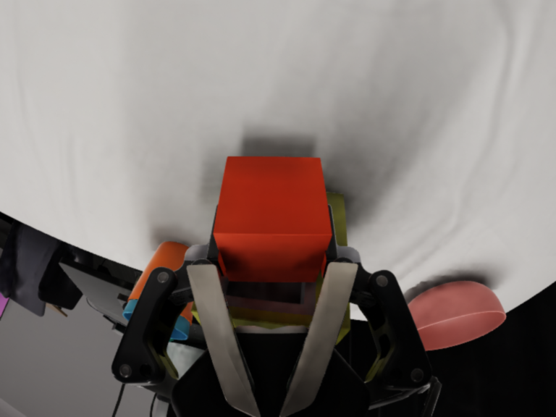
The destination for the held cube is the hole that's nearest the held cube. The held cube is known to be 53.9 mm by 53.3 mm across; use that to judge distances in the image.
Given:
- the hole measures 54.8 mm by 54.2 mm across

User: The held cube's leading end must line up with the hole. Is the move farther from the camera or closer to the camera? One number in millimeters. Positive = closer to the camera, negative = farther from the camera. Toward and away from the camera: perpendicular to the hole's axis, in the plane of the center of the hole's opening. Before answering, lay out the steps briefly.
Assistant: Leading end at (272, 245), hole at (264, 261)
Gap along the axis ≈ 3.3 mm
Pushed straight in, it lands at (272, 248)
Its miss has a component of 13.4 px farther from the camera
Scale that way ≈ 1.26 px/mm
Offset = 13.4 / 1.26 = 10.6 mm
Final answer: 10.6
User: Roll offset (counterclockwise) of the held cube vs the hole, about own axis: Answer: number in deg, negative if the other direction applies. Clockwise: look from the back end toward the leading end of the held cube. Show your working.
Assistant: Across its leading end, its midline runs from (232, 244) to (312, 245)
Matched to the hole, that would run from (233, 240) to (313, 249)
So it's rolled about 6° counterclockwise
Final answer: 6
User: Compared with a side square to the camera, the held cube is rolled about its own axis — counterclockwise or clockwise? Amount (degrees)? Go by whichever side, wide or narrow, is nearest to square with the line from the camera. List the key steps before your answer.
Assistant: Across its leading end, its midline runs from (232, 244) to (312, 245)
Square to the camera, that would run from (232, 244) to (312, 245)
So it's rolled about 0°
Final answer: 0°
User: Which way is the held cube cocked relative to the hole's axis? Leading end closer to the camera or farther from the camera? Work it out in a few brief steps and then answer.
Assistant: Leading end at (272, 245)
50 mm back along its center line: (273, 195)
If it were straight, that would be at (273, 190)
The difference has a component of 4.7 px closer to the camera
At about 1.34 px/mm, that's 4.7 / 1.34 = 3.5 mm
Its back end leans asin(3.5 / 50) = 4° that way, so its leading end points farther from the camera
Final answer: farther
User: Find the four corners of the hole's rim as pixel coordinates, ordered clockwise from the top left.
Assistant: (232, 225), (308, 233), (303, 304), (214, 293)
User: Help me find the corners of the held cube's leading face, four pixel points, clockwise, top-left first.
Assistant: (235, 213), (310, 214), (315, 282), (228, 281)
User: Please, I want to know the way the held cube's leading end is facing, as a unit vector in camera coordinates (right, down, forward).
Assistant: [-0.02, 0.62, 0.78]
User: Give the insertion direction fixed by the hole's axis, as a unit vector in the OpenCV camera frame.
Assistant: [-0.03, 0.68, 0.74]
